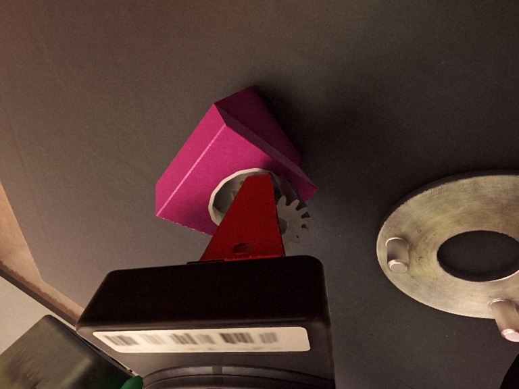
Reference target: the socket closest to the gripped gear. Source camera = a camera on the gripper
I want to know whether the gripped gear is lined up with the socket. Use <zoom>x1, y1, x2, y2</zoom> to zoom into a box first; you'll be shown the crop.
<zoom>180, 140, 320, 280</zoom>
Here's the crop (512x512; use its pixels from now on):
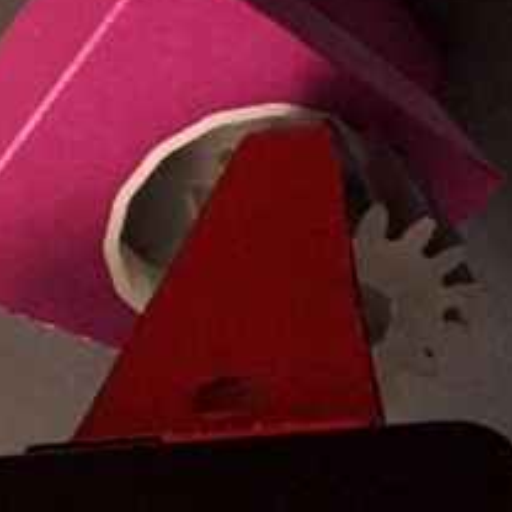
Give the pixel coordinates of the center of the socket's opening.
(251, 230)
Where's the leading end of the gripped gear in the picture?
(300, 227)
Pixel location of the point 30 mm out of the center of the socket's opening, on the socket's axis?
(307, 353)
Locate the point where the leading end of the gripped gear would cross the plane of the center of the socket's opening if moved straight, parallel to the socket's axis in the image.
(291, 211)
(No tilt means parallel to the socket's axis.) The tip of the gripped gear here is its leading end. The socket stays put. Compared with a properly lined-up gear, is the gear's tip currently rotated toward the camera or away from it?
The tip is rotated 4.1° away from the camera.
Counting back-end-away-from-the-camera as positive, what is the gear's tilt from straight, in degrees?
-4.1 degrees
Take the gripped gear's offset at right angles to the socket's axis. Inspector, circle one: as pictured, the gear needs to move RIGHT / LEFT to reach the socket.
Left
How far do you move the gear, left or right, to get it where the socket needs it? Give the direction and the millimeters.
7.8 mm left
